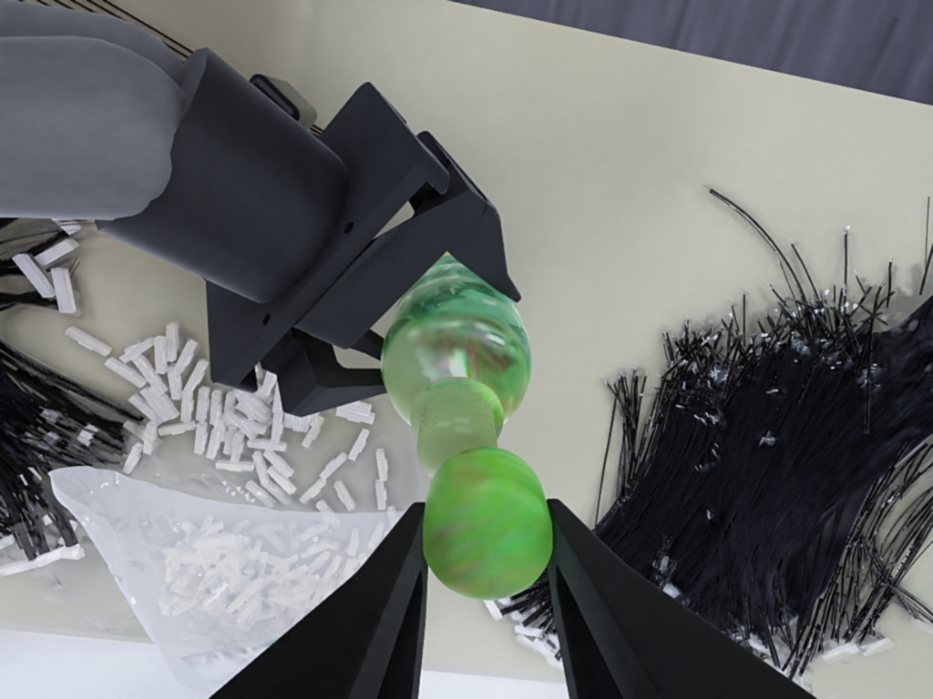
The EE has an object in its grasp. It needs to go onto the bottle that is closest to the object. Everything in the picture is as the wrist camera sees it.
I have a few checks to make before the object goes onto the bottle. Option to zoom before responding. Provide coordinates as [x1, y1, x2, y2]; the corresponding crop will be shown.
[320, 310, 610, 600]
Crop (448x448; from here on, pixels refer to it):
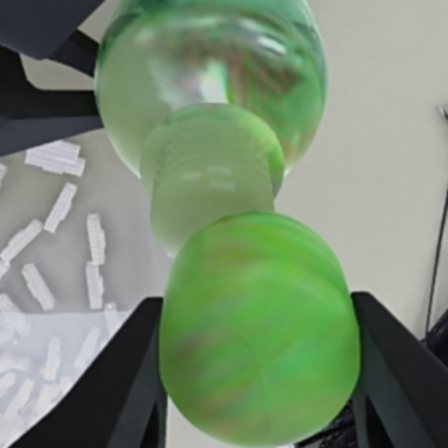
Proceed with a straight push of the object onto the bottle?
Not yet. Swing the object's tail end 13° to the far side, pivoting on its leading end. Move the object 7.3 mm left and 0.9 mm to the near side. Then guide it straight on.
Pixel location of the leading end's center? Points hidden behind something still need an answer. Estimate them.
(255, 293)
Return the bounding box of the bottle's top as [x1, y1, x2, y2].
[149, 164, 275, 268]
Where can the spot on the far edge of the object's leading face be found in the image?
(256, 374)
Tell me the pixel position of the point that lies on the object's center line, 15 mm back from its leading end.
(258, 344)
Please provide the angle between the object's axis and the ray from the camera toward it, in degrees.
28°
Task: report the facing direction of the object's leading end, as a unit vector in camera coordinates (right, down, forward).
[0.01, -0.18, 0.98]
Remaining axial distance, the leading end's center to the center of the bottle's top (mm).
20.0 mm
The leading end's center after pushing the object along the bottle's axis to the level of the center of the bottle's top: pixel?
(250, 220)
